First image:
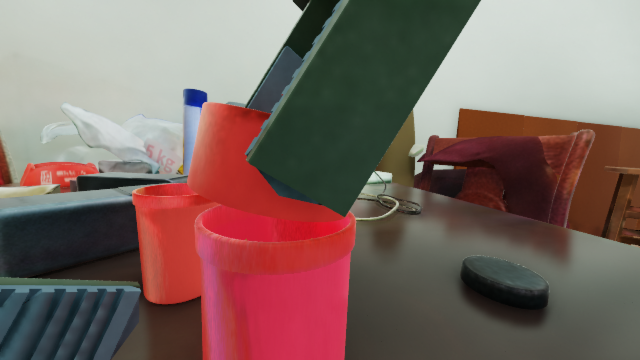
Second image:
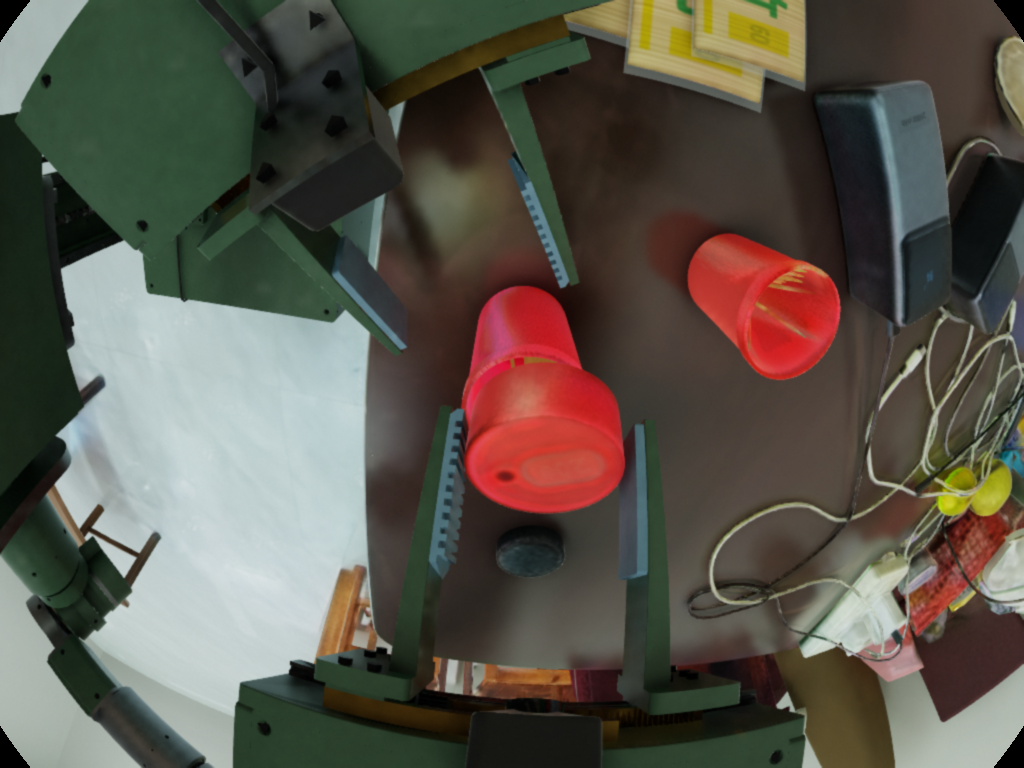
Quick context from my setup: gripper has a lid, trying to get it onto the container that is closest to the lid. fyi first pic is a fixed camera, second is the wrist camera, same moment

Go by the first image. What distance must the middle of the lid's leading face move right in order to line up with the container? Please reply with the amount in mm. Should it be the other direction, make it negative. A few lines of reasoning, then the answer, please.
Leading end at x=274, y=193, container at x=280, y=213
Gap along the axis ≈ 5.4 mm
Pushed straight on, it lands at x=273, y=208
Its miss has a component of 6.5 px left
Scale that way ≈ 3.1 px/mm
Offset = 6.5 / 3.1 = 2.1 mm
Final answer: 2.1
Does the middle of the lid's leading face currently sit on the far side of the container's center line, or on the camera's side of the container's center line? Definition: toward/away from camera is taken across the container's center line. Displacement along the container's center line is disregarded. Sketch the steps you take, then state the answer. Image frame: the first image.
The first image: leading end at x=274, y=193, container at x=280, y=213
The second image: leading end at x=545, y=420, container at x=528, y=412
Let g be the gap along the axis, d the offset away from the first image's camera, and s the offset to the right in the first image
s ≈ -2.1 mm
In the first image it looks 6.7 mm out along the axis: 0.96 g + 0.28 d = 6.7
In the second image it looks 5.9 mm across the axis (right is positive): 0.93 d - 0.37 s = 5.9
Solving: g = 5.4 mm, d = 5.5 mm
Final answer: far side
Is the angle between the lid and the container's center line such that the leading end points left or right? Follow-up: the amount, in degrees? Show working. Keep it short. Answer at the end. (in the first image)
Leading end at x=274, y=193
10 mm back along its center line: x=280, y=164
If it were straight, that would be at x=274, y=163
The difference has a component of 6.1 px right
At about 3.08 px/mm, that's 6.1 / 3.08 = 2.0 mm
Its rear end leans asin(2.0 / 10) = 12° that way, so its leading end points left
Final answer: left, 12°
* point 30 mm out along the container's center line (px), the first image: x=282, y=116
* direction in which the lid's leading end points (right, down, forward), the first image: [-0.24, 0.96, 0.12]
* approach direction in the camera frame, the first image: [-0.04, 0.99, 0.13]
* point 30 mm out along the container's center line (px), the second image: x=531, y=469
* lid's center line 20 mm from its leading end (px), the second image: x=544, y=466
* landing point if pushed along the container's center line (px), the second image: x=544, y=411
